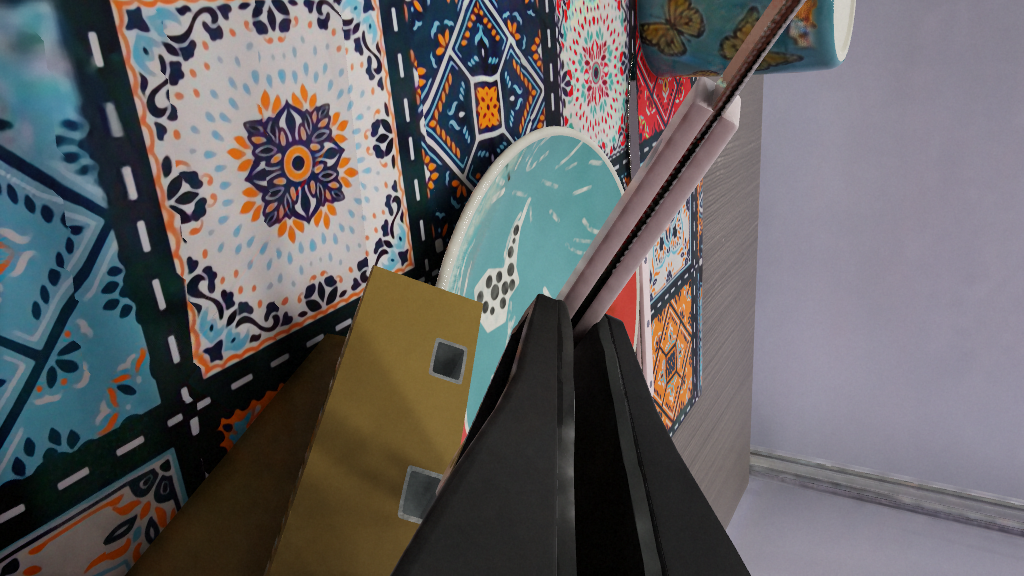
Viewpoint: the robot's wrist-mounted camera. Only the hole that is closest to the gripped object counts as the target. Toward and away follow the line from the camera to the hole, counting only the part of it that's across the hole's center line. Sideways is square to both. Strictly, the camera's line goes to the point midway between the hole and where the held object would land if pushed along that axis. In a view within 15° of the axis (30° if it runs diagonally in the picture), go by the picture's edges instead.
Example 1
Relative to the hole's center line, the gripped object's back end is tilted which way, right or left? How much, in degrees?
Right, 1 degree
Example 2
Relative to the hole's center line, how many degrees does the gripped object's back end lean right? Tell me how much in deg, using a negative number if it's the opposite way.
1
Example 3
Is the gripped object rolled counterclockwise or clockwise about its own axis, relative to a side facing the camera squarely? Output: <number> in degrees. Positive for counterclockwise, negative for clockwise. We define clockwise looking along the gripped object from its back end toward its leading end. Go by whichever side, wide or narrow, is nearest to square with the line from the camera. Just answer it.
9
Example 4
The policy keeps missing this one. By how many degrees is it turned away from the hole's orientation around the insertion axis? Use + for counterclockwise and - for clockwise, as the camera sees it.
-12°
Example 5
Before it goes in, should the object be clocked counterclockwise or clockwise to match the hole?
counterclockwise
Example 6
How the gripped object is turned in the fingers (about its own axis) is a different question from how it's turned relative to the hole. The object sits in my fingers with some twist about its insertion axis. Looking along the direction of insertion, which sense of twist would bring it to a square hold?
Counterclockwise
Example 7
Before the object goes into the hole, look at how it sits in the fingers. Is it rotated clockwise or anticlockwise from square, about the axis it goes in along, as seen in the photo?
It's rotated clockwise from square.
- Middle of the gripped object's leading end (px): [453, 490]
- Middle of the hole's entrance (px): [422, 495]
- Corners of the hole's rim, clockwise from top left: [410, 469], [442, 479], [434, 522], [401, 513]
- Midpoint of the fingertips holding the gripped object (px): [545, 352]
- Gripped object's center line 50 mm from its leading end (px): [538, 364]
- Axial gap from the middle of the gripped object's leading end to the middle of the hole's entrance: 6.1 mm
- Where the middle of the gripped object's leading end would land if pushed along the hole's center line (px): [445, 503]
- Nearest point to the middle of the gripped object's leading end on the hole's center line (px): [430, 482]
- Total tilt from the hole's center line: 1 degree
